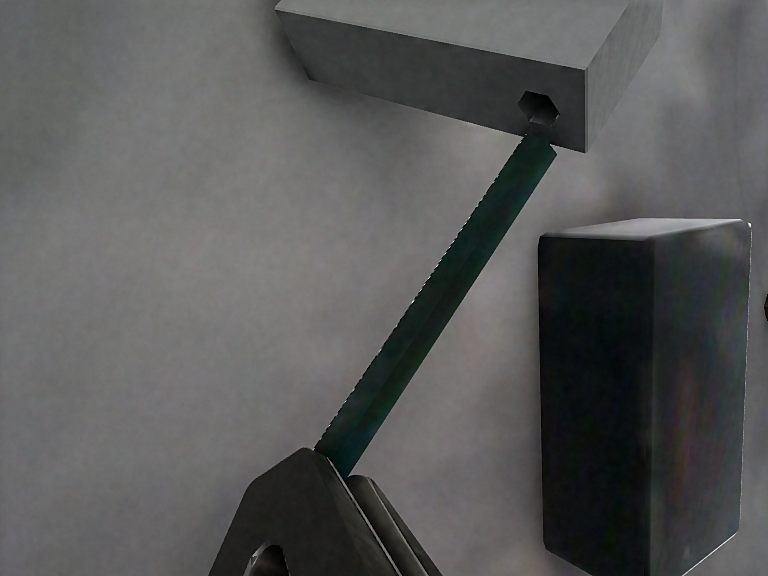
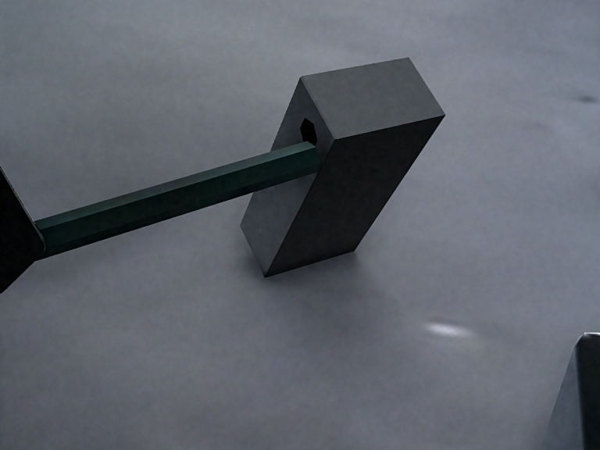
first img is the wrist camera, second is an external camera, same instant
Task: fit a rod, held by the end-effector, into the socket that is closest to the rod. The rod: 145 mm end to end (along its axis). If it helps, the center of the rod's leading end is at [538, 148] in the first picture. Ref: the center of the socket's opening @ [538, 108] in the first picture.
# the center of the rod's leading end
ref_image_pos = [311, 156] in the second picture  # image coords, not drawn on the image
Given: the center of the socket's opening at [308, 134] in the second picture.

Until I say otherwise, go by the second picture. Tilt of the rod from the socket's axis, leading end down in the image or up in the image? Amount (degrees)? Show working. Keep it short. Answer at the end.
Leading end at [311, 156]
50 mm back along its center line: [117, 215]
If it were straight, that would be at [113, 202]
The difference has a component of 14.0 px down in the image
At about 4.62 px/mm, that's 14.0 / 4.62 = 3.0 mm
Its tail end leans asin(3.0 / 50) = 3° that way, so its leading end points up in the image
Answer: Up, 3°
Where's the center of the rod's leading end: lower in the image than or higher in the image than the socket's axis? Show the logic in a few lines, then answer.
Leading end at [311, 156], socket at [308, 134]
Gap along the axis ≈ 2.9 mm
Pushed straight in, it lands at [321, 154]
Its miss has a component of 22.4 px down in the image
Scale that way ≈ 4.03 px/mm
Offset = 22.4 / 4.03 = 5.6 mm
Answer: Lower
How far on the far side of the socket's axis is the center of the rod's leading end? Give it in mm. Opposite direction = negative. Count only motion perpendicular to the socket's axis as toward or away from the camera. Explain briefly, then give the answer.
The second picture: leading end at [311, 156], socket at [308, 134]
The first picture: leading end at [538, 148], socket at [538, 108]
Let g be the gap along the axis, d the offset away from the second picture's camera, and s the offset downward in the second picture
s ≈ 5.6 mm
In the second picture it looks 0.4 mm out along the axis: 0.88 g + 0.48 d - 0.01 s = 0.4
In the first picture it looks 4.2 mm across the axis (right is positive): -1.0 d - 0.06 s = 4.2
Solving: g = 3.0 mm, d = -4.5 mm
Answer: -4.5
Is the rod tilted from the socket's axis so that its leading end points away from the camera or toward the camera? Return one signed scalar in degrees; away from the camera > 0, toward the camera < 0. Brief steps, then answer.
If it were straight, the rod would be seen about 62° from end-on
It's seen about 62° from end-on
Its tail end leans 62 - 62 = 0°
Answer: 0
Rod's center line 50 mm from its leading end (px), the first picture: [393, 366]
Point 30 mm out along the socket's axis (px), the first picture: [454, 233]
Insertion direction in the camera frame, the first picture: [0.54, -0.79, 0.29]
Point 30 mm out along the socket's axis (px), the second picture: [198, 158]
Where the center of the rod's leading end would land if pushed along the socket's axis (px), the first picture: [545, 137]
